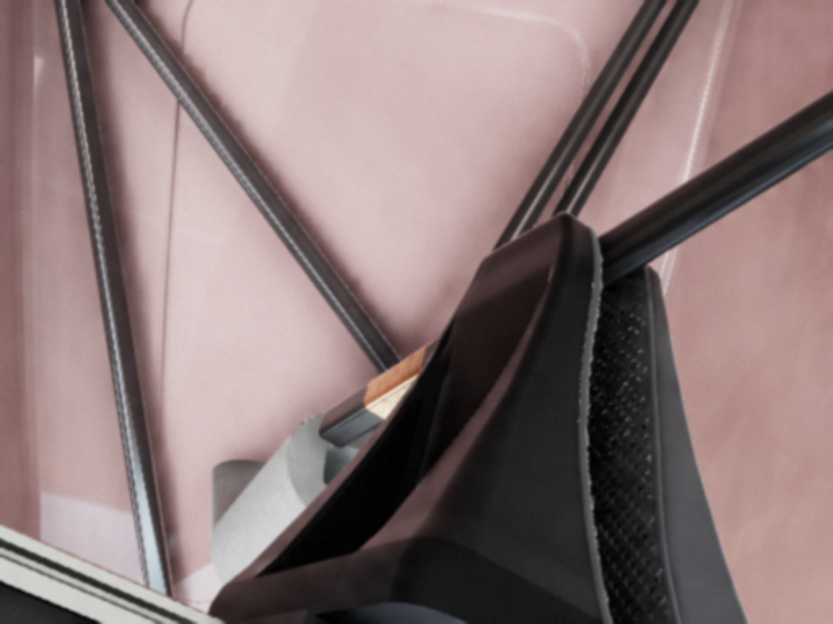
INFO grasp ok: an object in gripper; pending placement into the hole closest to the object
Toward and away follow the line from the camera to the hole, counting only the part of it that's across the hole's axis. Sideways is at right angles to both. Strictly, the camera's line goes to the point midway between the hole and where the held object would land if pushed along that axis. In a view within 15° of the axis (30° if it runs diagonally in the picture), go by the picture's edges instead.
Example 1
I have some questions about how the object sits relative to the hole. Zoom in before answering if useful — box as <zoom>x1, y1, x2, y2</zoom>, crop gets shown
<zoom>210, 350, 410, 550</zoom>
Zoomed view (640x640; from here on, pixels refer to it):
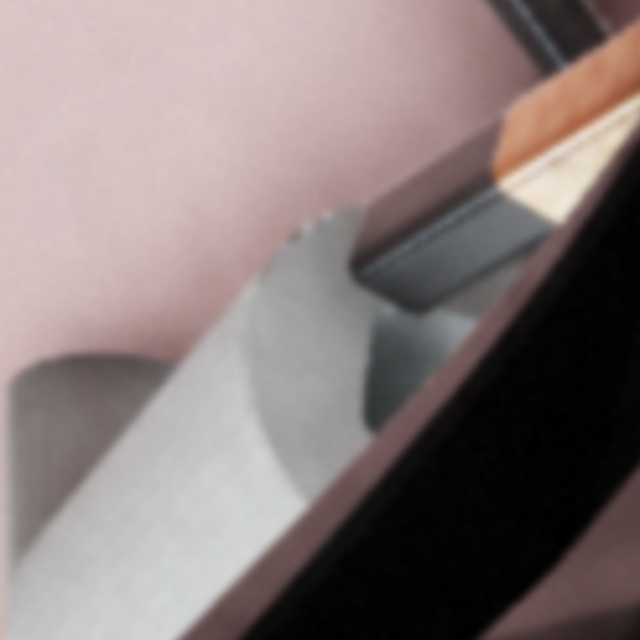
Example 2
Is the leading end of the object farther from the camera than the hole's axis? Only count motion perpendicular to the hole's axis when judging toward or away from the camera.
yes
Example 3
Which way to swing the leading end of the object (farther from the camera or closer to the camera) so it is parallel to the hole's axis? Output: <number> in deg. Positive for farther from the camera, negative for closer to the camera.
-2
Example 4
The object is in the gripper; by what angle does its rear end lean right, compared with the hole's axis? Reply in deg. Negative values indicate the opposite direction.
+10
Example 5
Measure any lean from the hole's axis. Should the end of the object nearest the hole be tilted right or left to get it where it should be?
right
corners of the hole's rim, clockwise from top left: (376, 288), (529, 338), (516, 488), (357, 439)
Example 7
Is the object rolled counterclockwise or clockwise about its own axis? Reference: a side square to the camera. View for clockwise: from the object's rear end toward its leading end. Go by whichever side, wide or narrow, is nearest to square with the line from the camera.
counterclockwise
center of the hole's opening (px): (445, 387)
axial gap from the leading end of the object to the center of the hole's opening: 0.7 mm
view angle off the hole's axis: 37°
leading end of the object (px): (394, 258)
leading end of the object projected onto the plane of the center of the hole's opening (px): (390, 263)
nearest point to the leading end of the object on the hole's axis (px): (450, 382)
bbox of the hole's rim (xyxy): [357, 288, 529, 488]
